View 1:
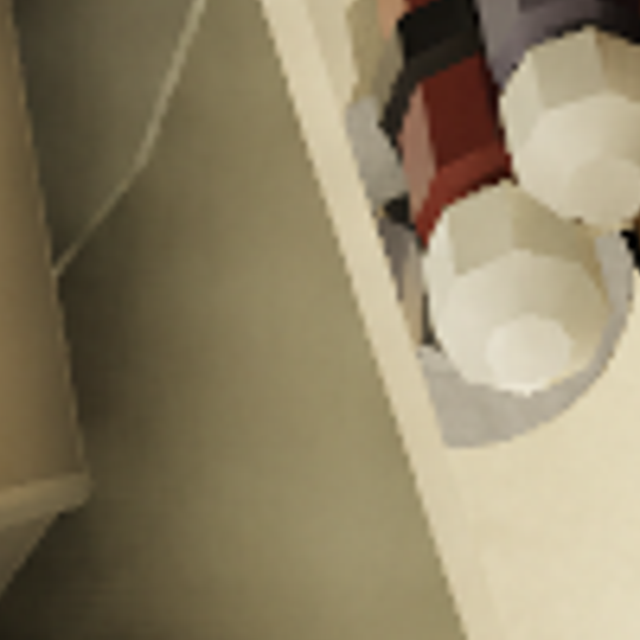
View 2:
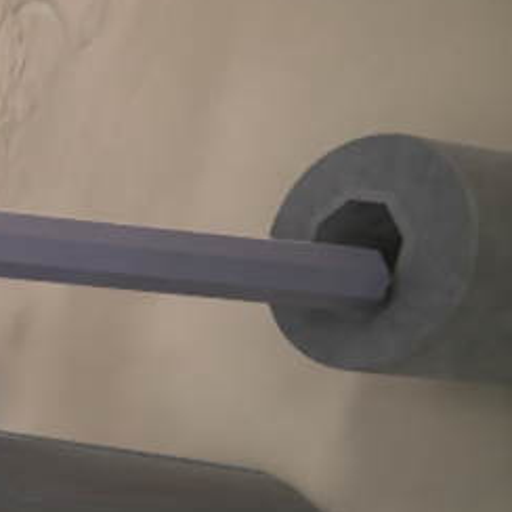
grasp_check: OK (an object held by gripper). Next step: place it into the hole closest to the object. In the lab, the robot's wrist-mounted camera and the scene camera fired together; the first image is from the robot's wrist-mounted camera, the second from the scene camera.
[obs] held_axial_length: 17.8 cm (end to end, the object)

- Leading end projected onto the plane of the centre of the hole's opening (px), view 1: (374, 255)
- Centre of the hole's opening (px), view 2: (351, 252)
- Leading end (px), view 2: (367, 280)
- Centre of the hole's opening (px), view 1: (444, 266)
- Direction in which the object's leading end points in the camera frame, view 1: [0.06, -0.03, 1.00]
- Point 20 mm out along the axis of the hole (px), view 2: (194, 231)
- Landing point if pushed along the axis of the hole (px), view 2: (377, 281)
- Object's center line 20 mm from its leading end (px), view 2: (192, 262)
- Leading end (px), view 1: (372, 261)
